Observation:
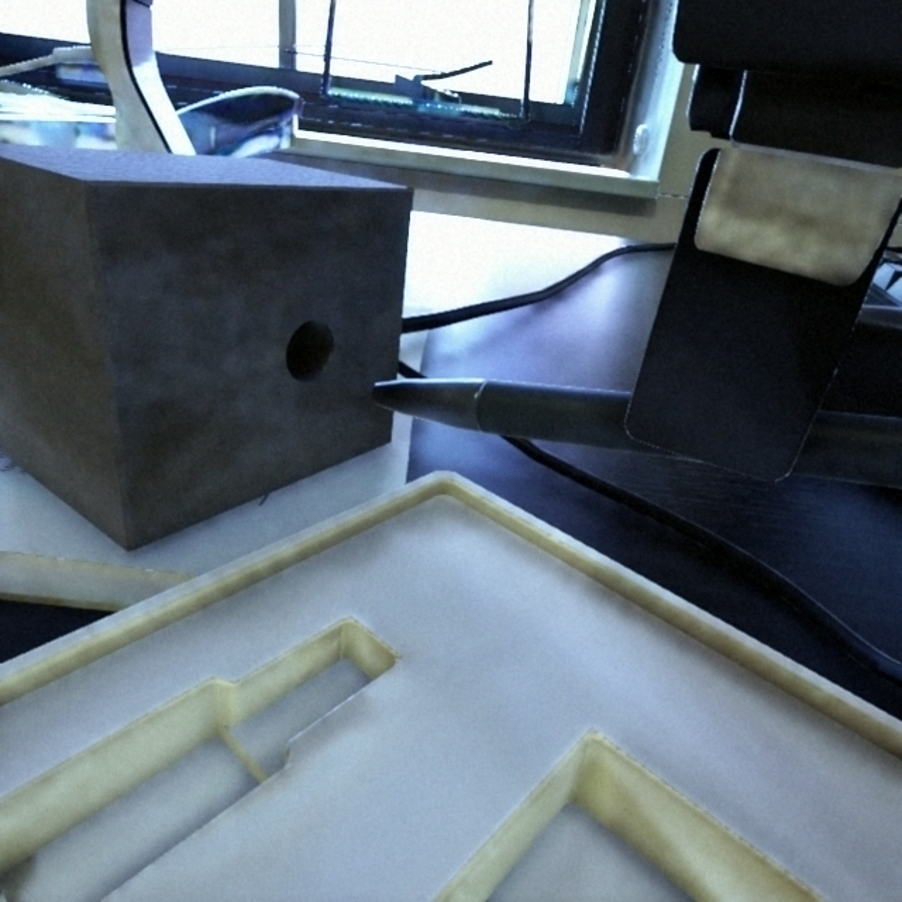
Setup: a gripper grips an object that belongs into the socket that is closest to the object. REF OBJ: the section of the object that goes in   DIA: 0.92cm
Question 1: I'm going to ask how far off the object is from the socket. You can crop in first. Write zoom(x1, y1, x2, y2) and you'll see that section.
zoom(220, 230, 640, 650)
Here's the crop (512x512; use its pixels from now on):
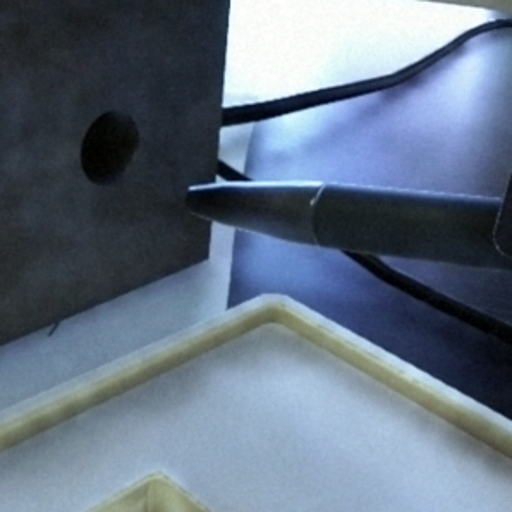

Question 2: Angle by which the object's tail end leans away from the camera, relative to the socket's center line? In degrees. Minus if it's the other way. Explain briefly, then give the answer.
If it were straight, the object would be seen about 52° from end-on
It's seen about 58° from end-on
Its tail end leans 58 - 52 = 6° away from the camera, so its leading end points toward the camera
Answer: +6

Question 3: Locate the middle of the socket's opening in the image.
(111, 148)

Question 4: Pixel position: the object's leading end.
(192, 200)

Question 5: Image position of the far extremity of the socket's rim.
(135, 159)

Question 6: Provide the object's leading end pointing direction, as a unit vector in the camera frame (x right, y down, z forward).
[-0.90, -0.14, 0.41]

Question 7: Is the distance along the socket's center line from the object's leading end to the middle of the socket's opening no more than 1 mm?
no

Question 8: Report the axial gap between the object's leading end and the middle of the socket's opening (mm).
19.0 mm
